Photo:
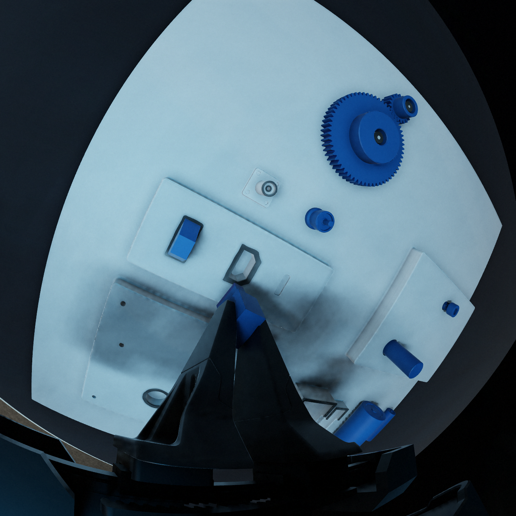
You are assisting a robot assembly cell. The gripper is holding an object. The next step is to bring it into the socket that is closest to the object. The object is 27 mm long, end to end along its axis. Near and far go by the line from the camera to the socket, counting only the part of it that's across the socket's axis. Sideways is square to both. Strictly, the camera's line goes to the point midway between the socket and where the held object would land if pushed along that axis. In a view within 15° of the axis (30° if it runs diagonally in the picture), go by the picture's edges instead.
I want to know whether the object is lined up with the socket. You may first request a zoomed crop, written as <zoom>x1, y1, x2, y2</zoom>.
<zoom>190, 210, 310, 330</zoom>
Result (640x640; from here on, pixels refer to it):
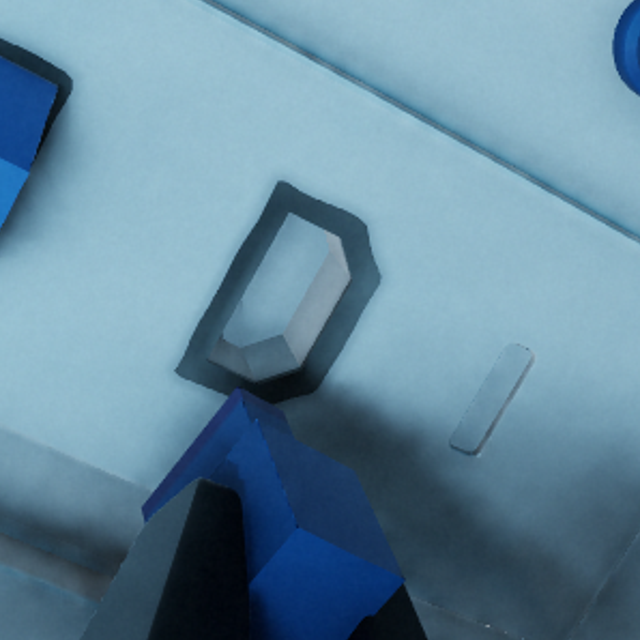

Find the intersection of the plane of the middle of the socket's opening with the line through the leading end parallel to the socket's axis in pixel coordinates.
(201, 409)

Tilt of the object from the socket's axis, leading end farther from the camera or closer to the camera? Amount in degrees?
Closer, 9 degrees

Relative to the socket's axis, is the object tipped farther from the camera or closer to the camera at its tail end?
Farther

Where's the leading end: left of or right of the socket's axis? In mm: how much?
Left, 13.0 mm

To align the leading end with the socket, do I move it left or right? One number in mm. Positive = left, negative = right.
-13.0

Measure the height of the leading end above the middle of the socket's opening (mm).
14.0 mm

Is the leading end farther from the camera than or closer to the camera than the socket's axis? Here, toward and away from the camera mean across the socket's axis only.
Farther

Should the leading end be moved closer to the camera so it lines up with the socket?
Yes

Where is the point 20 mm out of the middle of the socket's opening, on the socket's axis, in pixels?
(327, 375)

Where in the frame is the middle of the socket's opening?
(287, 307)

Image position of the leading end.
(219, 464)

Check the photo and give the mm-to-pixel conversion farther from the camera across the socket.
8.7

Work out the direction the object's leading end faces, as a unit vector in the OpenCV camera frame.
[-0.26, -0.43, 0.86]
